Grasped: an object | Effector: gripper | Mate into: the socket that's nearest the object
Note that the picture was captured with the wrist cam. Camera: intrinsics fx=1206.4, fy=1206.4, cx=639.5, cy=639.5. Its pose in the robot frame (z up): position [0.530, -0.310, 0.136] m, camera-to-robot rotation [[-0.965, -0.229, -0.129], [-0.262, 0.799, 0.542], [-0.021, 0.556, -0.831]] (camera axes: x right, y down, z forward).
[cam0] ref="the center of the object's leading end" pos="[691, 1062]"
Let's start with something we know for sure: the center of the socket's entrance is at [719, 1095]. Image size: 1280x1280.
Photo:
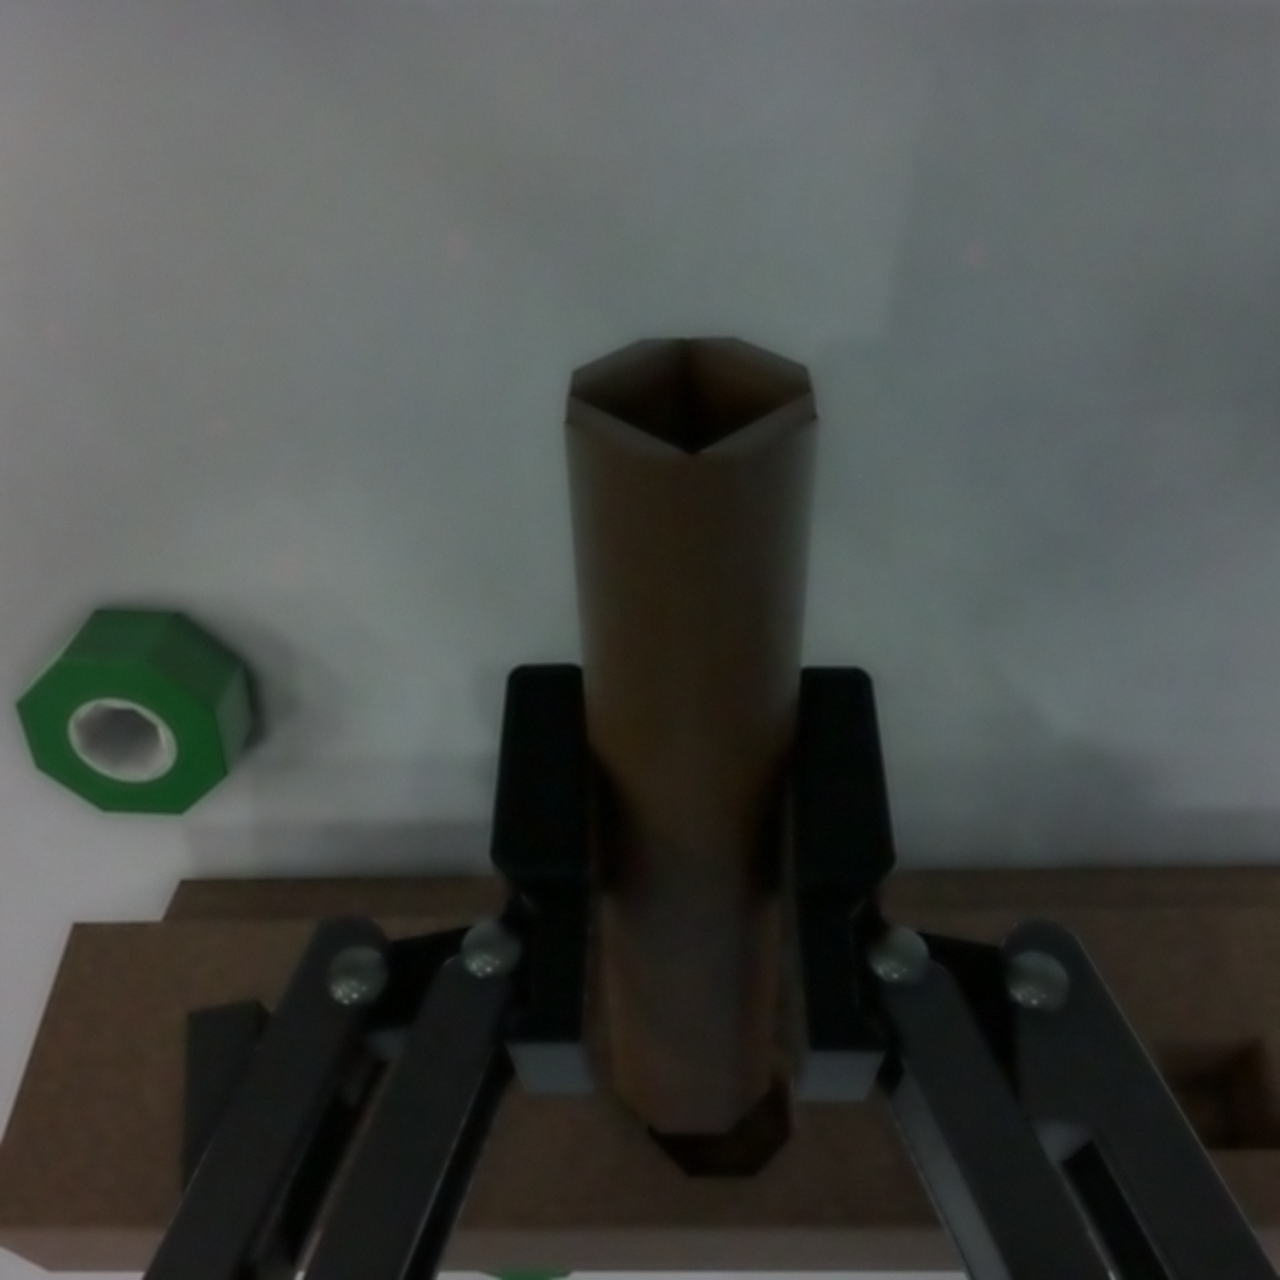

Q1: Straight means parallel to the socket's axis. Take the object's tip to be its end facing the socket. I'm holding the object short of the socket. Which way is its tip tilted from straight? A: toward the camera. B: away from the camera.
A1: A
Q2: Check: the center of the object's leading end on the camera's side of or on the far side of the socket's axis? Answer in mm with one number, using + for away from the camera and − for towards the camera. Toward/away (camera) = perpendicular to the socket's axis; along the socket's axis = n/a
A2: 1.8
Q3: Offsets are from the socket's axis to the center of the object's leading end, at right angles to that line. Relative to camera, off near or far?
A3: Far
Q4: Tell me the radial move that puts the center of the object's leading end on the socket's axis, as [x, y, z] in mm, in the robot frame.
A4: [-3.1, -0.4, 1.8]
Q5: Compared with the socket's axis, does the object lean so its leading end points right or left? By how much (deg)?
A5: Left, 0.5 degrees
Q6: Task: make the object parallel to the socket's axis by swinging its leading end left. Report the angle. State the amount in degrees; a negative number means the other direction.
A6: -0.5
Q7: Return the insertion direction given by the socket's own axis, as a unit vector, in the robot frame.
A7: [-0.29, 0.91, -0.30]
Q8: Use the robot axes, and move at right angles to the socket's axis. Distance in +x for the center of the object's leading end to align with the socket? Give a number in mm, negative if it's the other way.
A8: -3.1
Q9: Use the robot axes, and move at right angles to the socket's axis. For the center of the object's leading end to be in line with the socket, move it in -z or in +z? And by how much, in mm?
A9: +z, 1.8 mm
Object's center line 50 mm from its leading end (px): [690, 745]
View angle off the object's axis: 31.2 degrees
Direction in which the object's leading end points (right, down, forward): [0.03, 0.77, 0.64]
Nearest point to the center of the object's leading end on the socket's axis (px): [719, 1079]
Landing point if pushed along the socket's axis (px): [691, 1079]
